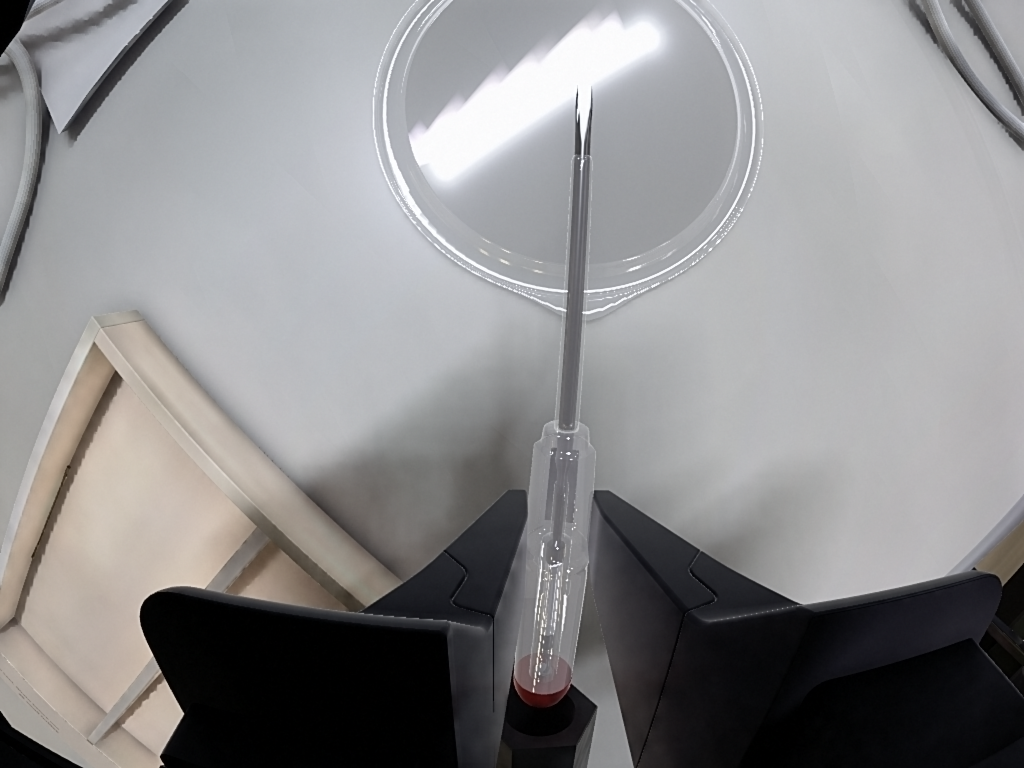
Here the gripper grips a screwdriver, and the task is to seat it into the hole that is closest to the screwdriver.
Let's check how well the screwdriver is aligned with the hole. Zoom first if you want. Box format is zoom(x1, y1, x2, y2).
zoom(430, 500, 670, 740)
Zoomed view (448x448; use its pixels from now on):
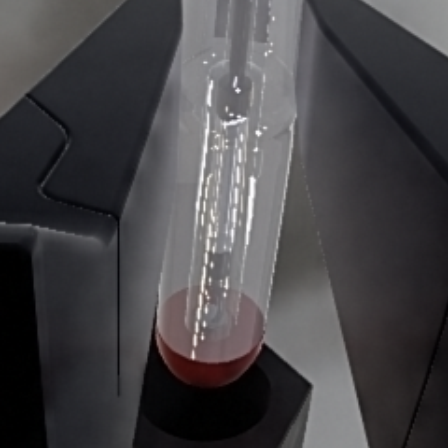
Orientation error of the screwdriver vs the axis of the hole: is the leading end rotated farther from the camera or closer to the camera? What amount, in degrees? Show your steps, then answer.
Leading end at [206, 359]
50 mm back along its center line: [235, 88]
If it were straight, that would be at [223, 68]
The difference has a component of 18.5 px closer to the camera
At about 4.21 px/mm, that's 18.5 / 4.21 = 4.4 mm
Its rear end leans asin(4.4 / 50) = 5° that way, so its leading end points farther from the camera
Final answer: 5 degrees farther
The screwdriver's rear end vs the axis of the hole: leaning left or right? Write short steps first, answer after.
Leading end at [206, 359]
50 mm back along its center line: [235, 88]
If it were straight, that would be at [223, 68]
The difference has a component of 12.5 px right
At about 8.58 px/mm, that's 12.5 / 8.58 = 1.5 mm
Its rear end leans asin(1.5 / 50) = 2° that way, so its leading end points left
Final answer: Right
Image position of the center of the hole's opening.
[203, 391]
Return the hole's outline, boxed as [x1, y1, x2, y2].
[135, 345, 271, 441]
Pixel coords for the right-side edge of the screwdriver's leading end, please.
[249, 361]
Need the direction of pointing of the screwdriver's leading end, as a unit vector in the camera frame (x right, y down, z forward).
[-0.03, 0.95, 0.30]
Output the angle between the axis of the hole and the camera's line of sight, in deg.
42
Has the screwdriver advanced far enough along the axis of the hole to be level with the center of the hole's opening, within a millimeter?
No
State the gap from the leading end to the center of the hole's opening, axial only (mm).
6.9
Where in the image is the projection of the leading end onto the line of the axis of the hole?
[205, 361]
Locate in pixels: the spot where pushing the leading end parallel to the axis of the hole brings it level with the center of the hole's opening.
[204, 389]
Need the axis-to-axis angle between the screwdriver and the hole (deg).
5
